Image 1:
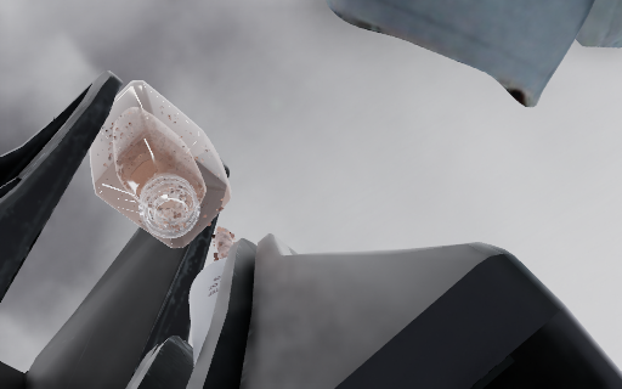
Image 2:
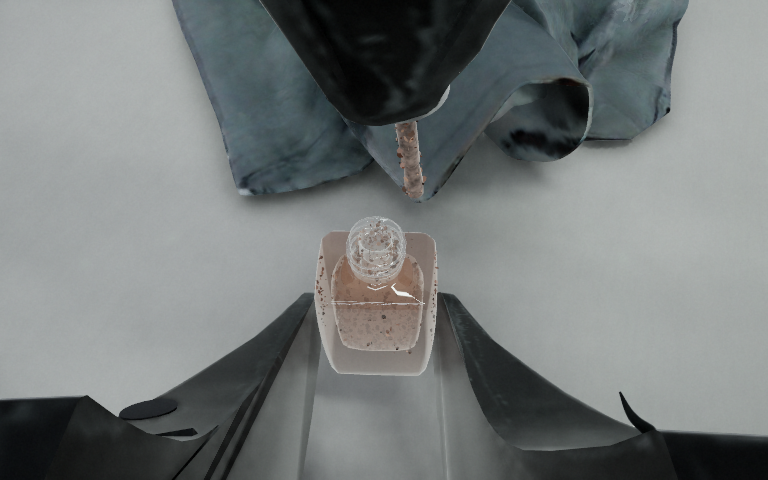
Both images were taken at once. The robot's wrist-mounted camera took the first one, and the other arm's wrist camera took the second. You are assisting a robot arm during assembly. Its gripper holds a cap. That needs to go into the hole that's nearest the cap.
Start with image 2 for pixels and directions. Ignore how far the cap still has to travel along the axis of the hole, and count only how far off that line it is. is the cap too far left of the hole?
no
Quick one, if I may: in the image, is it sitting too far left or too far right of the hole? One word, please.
right
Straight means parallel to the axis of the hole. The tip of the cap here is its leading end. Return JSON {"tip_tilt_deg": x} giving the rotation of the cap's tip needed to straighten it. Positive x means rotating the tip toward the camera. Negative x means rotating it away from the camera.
{"tip_tilt_deg": 2}
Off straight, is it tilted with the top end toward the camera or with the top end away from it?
Top toward
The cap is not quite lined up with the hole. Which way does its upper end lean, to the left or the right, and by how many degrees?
To the left, 8°
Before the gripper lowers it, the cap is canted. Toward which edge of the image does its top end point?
Left
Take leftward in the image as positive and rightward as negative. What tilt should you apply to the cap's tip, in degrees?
8°
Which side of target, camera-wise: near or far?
Far.
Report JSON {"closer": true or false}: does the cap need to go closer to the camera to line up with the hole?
{"closer": true}
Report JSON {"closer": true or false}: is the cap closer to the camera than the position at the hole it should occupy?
{"closer": false}
